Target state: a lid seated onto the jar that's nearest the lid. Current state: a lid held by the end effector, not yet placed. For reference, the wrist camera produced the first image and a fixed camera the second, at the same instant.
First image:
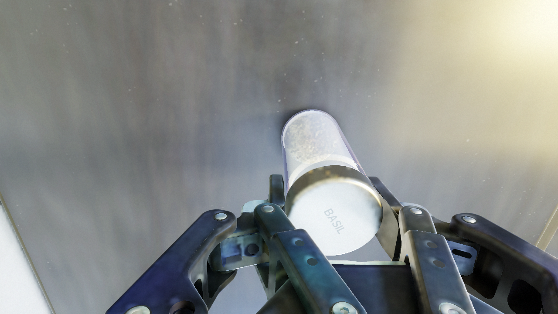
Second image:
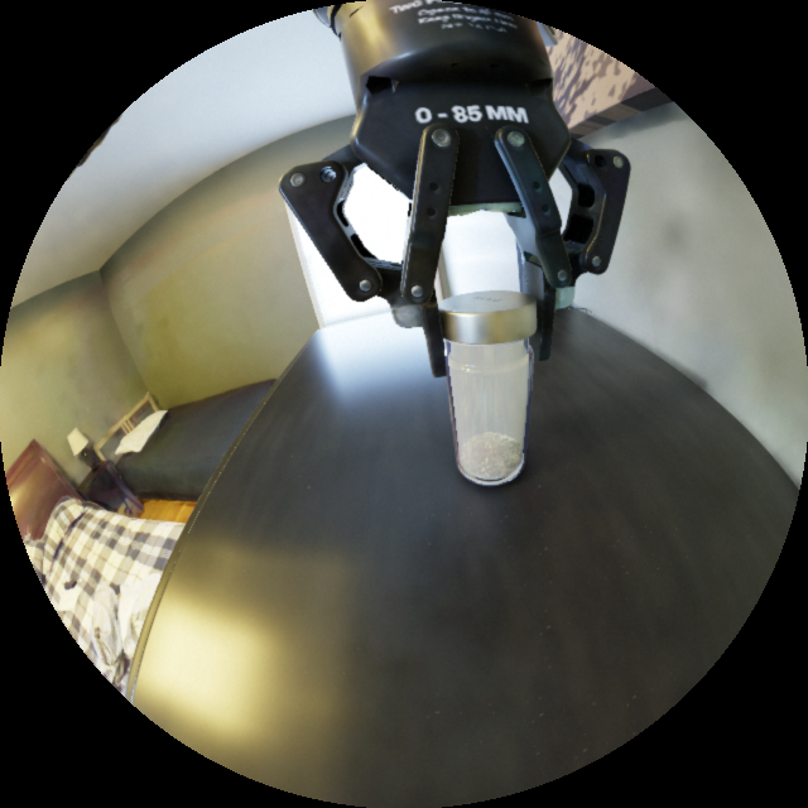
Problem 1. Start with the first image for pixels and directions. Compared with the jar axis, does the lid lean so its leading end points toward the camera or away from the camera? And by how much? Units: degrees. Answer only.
toward, 1°
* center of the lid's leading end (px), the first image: (329, 203)
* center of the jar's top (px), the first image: (327, 193)
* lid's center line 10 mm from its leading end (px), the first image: (333, 216)
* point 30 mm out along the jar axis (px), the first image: (339, 231)
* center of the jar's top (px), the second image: (487, 348)
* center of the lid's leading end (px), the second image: (488, 328)
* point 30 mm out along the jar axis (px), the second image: (482, 286)
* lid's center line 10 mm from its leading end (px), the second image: (486, 307)
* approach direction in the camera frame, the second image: [0.19, 0.82, 0.53]
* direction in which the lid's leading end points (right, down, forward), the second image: [0.20, 0.83, 0.52]
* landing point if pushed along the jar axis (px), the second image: (489, 348)
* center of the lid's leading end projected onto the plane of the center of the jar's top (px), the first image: (326, 191)
